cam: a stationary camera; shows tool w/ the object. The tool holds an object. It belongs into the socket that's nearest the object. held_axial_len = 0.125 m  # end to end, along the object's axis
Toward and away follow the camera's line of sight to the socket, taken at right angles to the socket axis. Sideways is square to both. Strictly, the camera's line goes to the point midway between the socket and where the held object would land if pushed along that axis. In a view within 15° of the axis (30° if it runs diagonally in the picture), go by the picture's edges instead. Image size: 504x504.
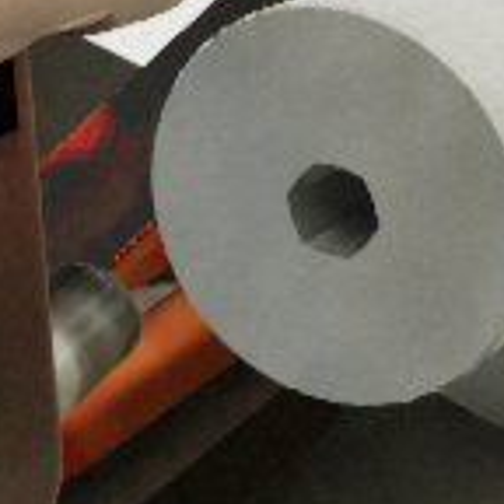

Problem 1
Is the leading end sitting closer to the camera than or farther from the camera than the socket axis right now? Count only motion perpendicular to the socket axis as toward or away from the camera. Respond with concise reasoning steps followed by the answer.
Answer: Leading end at (97, 305), socket at (332, 211)
Gap along the axis ≈ 30.0 mm
Pushed straight in, it lands at (367, 168)
Its miss has a component of 51.0 px closer to the camera
Scale that way ≈ 11.08 px/mm
Offset = 51.0 / 11.08 = 4.6 mm
Answer: Closer
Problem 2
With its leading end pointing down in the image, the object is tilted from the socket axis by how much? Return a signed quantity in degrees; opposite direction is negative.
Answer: -12
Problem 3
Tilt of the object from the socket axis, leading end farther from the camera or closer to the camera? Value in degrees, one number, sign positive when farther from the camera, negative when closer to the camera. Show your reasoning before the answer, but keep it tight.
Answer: If it were straight, the object would be seen about 44° from end-on
It's seen about 52° from end-on
Its tail end leans 52 - 44 = 8° farther from the camera, so its leading end points closer to the camera
Answer: -8
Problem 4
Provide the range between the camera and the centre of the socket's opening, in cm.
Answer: 13.4 cm
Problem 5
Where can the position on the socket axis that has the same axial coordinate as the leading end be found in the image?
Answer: (58, 358)
